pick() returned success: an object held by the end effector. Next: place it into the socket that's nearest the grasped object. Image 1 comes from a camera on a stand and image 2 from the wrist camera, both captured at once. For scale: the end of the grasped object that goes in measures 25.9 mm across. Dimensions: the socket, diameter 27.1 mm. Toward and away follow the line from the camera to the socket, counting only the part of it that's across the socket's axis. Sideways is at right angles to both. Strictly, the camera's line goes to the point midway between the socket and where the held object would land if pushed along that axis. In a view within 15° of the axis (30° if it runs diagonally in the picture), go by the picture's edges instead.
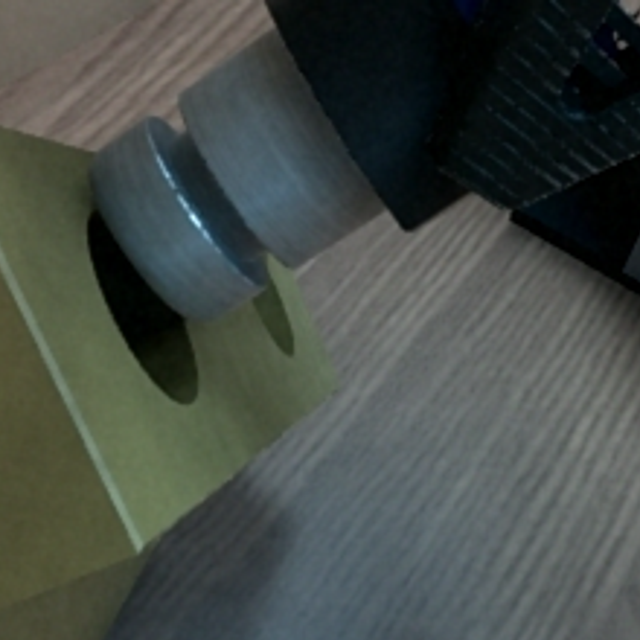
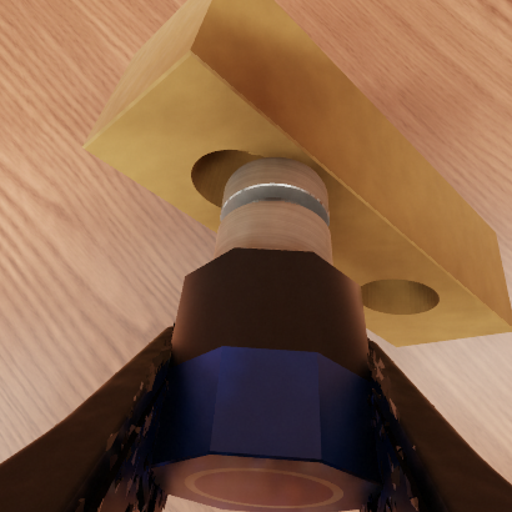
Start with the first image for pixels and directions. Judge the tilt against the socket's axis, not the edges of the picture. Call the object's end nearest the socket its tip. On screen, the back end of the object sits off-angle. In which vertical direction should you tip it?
Down

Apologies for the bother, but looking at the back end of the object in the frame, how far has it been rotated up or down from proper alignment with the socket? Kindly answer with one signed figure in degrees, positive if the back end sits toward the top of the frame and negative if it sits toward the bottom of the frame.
+9.3°

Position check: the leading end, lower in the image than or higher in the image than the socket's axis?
higher

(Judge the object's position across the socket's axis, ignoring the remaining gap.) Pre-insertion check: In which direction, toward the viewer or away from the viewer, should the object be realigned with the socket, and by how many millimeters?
Toward the viewer, 6.2 mm

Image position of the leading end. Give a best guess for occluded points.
[149, 244]

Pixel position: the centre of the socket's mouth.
[146, 308]

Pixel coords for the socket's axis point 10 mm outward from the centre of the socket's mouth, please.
[215, 279]

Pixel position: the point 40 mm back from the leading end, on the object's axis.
[401, 74]

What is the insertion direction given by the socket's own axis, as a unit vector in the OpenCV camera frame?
[-0.93, 0.35, 0.14]

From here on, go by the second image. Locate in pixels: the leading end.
[275, 192]

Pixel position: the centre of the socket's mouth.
[241, 185]

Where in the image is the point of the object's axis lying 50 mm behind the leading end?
[266, 399]

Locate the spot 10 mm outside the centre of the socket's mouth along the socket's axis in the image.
[234, 216]

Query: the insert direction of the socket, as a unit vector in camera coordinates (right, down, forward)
[0.17, -0.76, 0.63]

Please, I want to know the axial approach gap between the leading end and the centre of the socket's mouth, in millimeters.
2.4 mm

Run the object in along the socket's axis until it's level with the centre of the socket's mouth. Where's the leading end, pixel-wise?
[276, 185]

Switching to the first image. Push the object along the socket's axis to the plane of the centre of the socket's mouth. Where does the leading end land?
[134, 251]
